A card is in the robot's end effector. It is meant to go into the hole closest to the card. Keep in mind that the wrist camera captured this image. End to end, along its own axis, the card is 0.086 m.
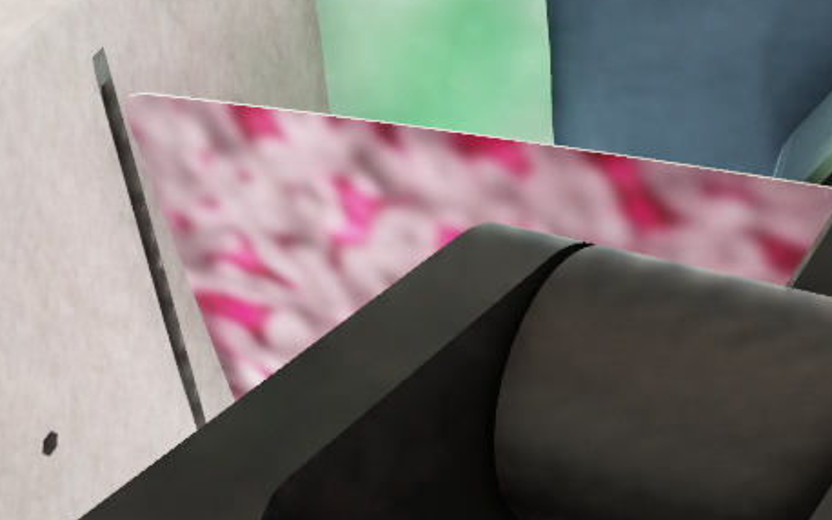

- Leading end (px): [197, 301]
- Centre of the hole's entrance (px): [163, 294]
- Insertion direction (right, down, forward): [-0.95, -0.17, 0.26]
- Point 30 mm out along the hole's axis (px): [405, 342]
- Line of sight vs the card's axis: 52.8°
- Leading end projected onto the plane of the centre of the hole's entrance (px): [156, 293]
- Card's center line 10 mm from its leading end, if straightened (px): [277, 318]
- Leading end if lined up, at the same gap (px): [204, 302]
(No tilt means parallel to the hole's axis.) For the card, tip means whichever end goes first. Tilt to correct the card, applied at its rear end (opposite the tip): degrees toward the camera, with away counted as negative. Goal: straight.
-9.6°
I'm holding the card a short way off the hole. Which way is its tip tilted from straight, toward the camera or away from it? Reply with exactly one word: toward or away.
away
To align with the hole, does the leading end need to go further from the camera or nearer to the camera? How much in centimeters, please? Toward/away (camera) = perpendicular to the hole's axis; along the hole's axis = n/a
0.17 cm further
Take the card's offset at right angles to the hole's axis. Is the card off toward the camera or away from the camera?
toward the camera
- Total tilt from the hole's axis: 9.7°
